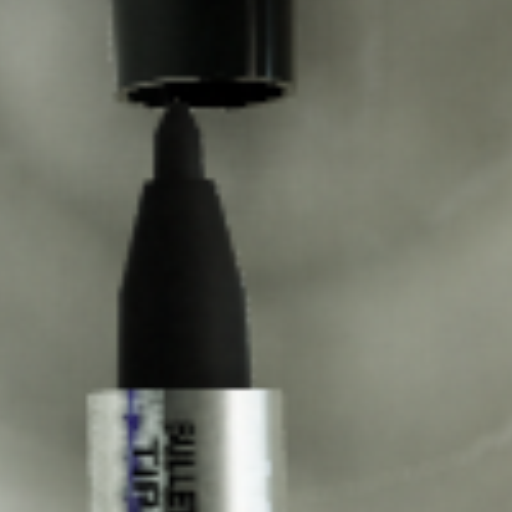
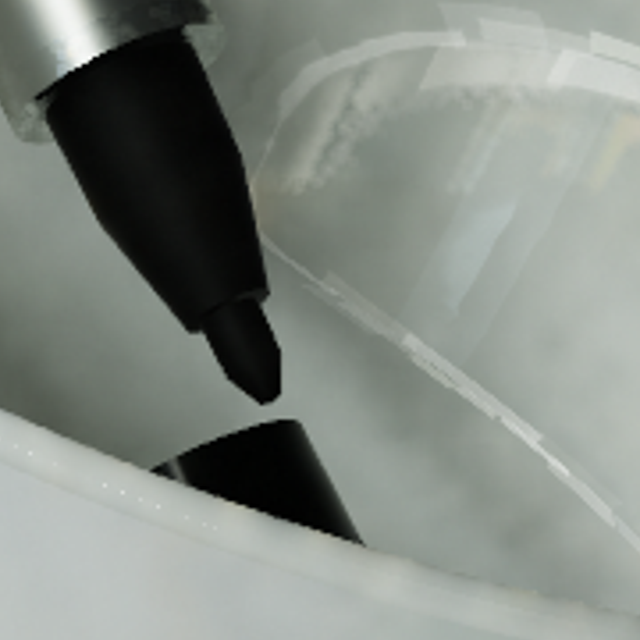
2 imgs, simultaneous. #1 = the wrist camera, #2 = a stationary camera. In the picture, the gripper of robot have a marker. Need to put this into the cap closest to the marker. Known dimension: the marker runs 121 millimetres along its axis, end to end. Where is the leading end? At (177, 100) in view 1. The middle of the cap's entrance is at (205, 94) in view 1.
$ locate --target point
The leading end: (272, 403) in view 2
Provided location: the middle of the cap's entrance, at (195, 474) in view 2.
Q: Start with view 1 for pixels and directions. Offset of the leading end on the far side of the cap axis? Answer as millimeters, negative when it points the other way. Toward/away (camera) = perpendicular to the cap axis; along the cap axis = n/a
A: -6.4
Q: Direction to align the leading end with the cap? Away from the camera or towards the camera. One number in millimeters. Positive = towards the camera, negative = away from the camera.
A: -6.4
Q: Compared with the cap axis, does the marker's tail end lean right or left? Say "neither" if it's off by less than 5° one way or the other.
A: neither
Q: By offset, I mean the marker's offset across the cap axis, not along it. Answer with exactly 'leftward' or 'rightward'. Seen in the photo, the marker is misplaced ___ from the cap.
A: leftward
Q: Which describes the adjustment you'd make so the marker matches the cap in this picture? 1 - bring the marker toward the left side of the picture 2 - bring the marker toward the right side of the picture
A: 2
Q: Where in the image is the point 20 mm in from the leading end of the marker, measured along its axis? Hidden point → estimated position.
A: (183, 345)
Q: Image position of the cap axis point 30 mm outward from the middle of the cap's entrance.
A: (215, 451)
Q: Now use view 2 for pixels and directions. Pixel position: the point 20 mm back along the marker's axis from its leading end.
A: (144, 135)
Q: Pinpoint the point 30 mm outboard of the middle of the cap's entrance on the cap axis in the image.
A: (8, 74)
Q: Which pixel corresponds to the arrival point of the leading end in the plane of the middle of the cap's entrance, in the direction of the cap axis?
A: (283, 426)
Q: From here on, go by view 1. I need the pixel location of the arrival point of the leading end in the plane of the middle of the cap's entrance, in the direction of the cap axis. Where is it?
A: (176, 80)
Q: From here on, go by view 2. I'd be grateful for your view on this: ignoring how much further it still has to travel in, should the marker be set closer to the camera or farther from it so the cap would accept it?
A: farther
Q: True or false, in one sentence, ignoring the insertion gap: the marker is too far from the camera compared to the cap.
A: False, it is not too far from the camera.
